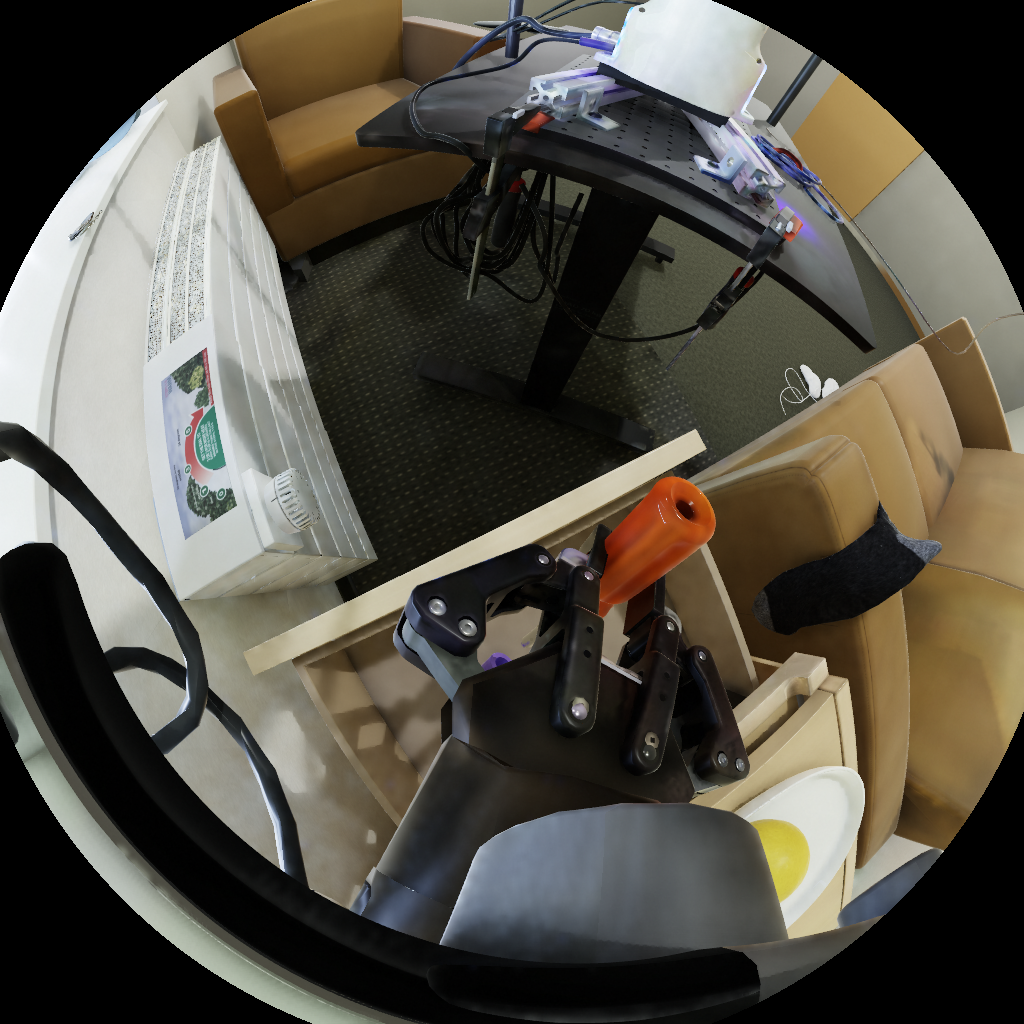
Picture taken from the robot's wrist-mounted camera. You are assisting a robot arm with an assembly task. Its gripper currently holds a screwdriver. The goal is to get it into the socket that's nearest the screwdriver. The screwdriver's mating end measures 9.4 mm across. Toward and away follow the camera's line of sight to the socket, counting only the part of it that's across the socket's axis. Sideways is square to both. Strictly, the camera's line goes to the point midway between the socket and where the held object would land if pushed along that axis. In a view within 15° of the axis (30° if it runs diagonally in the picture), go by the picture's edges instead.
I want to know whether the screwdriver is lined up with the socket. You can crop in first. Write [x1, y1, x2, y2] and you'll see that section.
[480, 610, 580, 710]
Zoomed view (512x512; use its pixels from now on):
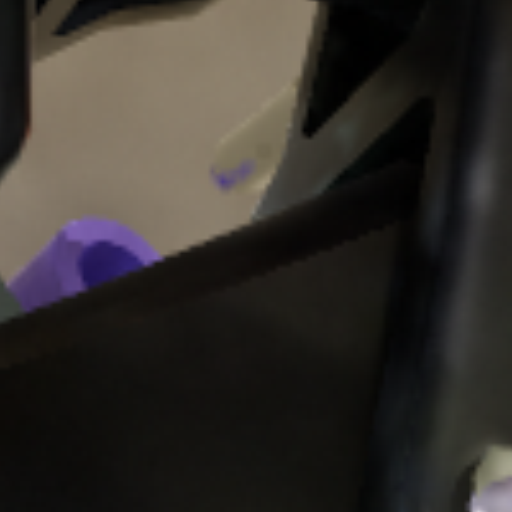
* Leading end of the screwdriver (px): [217, 183]
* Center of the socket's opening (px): [117, 279]
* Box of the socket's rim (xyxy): [78, 240, 156, 318]
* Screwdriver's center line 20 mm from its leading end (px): [264, 147]
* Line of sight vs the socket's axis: 49 degrees
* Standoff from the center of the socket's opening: 29.2 mm
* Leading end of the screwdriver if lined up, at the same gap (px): [223, 179]
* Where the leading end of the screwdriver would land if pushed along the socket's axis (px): [111, 283]
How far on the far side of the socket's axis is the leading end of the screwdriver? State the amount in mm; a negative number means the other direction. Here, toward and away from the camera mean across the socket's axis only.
-1.8
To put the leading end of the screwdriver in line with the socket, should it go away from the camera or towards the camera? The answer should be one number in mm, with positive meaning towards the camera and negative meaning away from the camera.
-1.8
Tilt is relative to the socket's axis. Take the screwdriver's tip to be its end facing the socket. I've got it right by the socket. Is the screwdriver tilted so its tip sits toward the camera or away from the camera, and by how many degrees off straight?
Tip away from the camera, 28°
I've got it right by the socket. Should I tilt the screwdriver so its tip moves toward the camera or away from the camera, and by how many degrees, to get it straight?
Tip toward the camera, 28°
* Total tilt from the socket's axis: 29 degrees
